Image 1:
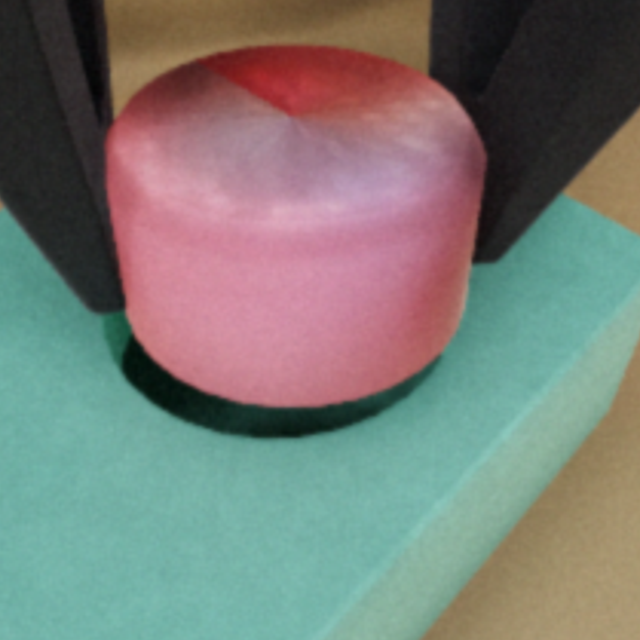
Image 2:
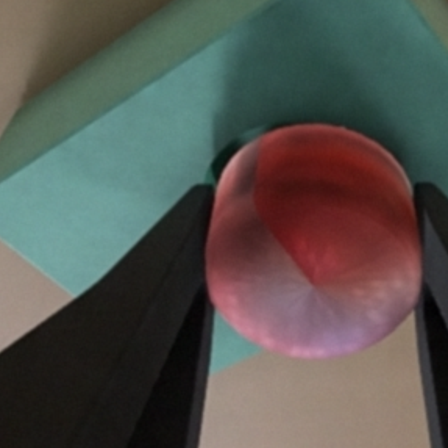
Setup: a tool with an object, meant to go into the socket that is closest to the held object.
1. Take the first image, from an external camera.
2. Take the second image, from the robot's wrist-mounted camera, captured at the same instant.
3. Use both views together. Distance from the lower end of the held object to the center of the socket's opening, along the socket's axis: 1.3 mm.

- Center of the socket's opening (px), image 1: [277, 291]
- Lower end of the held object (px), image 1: [294, 277]
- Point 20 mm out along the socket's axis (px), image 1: [273, 108]
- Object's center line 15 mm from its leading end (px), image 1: [293, 137]
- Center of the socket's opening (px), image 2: [304, 204]
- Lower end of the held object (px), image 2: [314, 208]
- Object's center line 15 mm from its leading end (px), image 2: [314, 275]
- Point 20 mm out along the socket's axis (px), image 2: [301, 301]
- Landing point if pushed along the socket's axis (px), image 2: [314, 203]
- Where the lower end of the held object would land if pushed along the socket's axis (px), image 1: [294, 287]
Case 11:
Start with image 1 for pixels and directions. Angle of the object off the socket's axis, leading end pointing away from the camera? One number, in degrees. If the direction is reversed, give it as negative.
-4
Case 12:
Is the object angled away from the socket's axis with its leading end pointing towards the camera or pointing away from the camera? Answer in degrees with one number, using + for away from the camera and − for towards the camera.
-4
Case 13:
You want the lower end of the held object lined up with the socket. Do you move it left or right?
Left
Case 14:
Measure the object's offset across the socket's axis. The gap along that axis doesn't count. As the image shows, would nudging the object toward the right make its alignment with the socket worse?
Yes
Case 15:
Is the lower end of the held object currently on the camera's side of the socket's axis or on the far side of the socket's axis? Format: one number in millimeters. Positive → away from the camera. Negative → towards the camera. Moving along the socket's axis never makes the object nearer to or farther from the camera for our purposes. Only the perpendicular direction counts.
0
